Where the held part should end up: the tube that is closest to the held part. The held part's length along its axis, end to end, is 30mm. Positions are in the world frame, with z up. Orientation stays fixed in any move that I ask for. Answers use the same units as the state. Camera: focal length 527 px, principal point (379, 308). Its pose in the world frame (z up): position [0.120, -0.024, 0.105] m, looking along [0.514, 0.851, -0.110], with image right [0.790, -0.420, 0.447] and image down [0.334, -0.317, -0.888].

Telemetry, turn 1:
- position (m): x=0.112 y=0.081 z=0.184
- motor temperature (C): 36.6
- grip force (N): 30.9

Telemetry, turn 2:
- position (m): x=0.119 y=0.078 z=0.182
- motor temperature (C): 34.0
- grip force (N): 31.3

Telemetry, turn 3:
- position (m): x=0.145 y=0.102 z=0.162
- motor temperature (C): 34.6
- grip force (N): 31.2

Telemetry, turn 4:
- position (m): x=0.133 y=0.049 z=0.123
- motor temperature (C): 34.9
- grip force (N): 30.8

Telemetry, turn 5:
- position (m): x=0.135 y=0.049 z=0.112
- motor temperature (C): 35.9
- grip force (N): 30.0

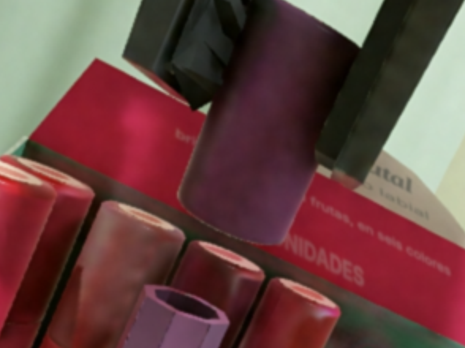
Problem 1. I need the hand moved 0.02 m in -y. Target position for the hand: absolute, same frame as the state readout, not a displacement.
x=0.135 y=0.029 z=0.112
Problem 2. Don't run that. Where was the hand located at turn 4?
x=0.133 y=0.049 z=0.123
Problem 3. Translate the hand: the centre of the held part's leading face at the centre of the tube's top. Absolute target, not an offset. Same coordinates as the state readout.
x=0.133 y=0.043 z=0.099
